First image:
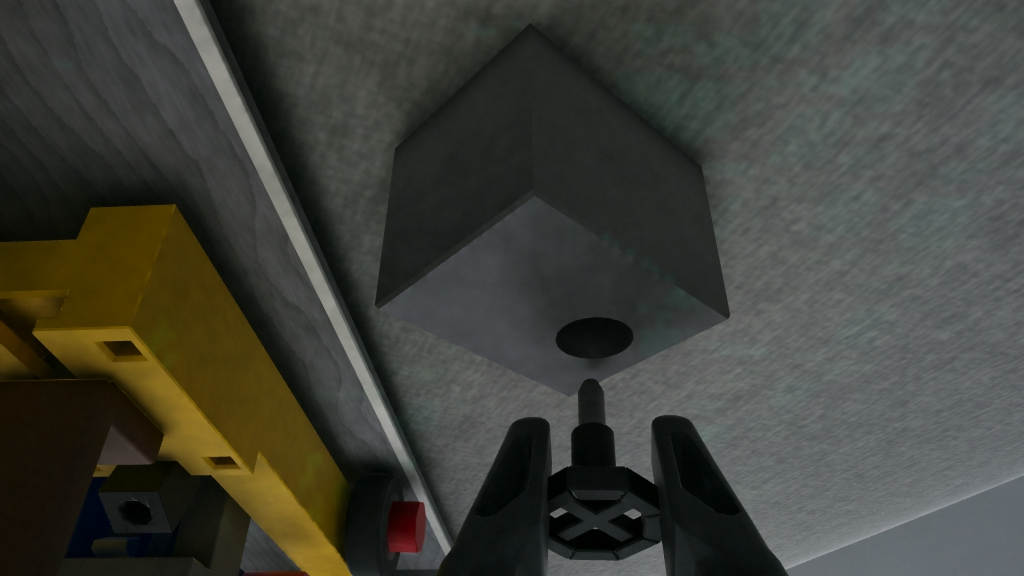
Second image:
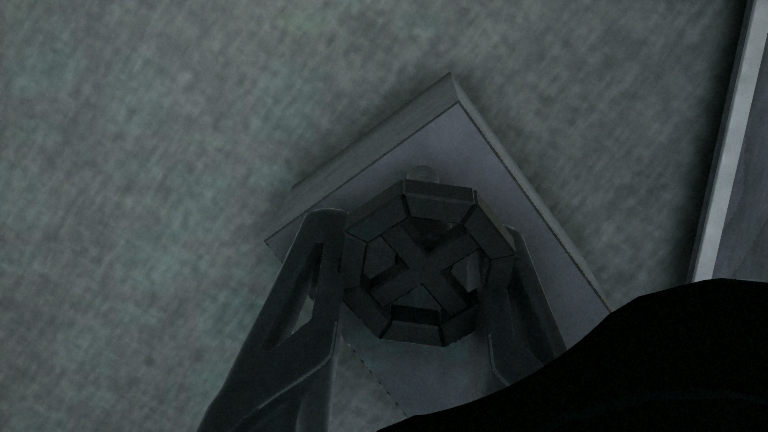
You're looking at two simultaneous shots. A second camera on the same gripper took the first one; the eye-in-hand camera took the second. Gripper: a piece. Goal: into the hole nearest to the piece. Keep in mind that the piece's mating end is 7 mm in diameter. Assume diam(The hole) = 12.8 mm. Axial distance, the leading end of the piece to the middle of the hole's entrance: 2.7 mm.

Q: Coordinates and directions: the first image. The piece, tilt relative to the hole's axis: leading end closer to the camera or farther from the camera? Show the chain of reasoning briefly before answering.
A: If it were straight, the piece would be seen about 61° from end-on
It's seen about 50° from end-on
Its back end leans 61 - 50 = 11° closer to the camera, so its leading end points farther from the camera
Answer: farther
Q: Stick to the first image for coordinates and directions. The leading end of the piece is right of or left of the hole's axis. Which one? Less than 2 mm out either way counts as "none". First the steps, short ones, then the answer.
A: Leading end at [590, 382], hole at [594, 338]
Gap along the axis ≈ 2.7 mm
Pushed straight in, it lands at [589, 368]
Its miss has a component of 6.6 px left
Scale that way ≈ 5.91 px/mm
Offset = 6.6 / 5.91 = 1.1 mm
Answer: none
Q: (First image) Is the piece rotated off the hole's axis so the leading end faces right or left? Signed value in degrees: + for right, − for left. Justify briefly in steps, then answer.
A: Leading end at [590, 382]
20 mm back along its center line: [594, 481]
If it were straight, that would be at [597, 493]
The difference has a component of 2.3 px left
At about 6.42 px/mm, that's 2.3 / 6.42 = 0.4 mm
Its back end leans asin(0.4 / 20) = 1° that way, so its leading end points right
Answer: 1
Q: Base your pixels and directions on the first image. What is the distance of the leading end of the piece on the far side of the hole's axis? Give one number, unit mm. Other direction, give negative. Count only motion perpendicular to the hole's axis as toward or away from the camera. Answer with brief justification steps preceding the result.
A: The first image: leading end at [590, 382], hole at [594, 338]
The second image: leading end at [422, 172], hole at [409, 231]
Let g be the gap along the axis, d the offset away from the first image's camera, and s the offset to the right in the first image
s ≈ -1.1 mm
In the first image it looks 7.5 mm out along the axis: 0.85 g + 0.53 d = 7.5
In the second image it looks -8.4 mm out along the axis: 0.3 g - 0.95 d - 0.07 s = -8.4
Solving: g = 2.7 mm, d = 9.8 mm
Answer: 9.8
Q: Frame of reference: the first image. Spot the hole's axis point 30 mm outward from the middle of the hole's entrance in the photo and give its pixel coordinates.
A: [606, 517]
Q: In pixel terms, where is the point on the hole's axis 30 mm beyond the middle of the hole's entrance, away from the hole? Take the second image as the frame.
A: [407, 308]
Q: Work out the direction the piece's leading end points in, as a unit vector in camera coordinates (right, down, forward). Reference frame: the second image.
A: [0.03, -0.47, 0.88]
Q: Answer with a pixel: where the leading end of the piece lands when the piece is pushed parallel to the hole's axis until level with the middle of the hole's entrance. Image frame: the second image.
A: [422, 168]
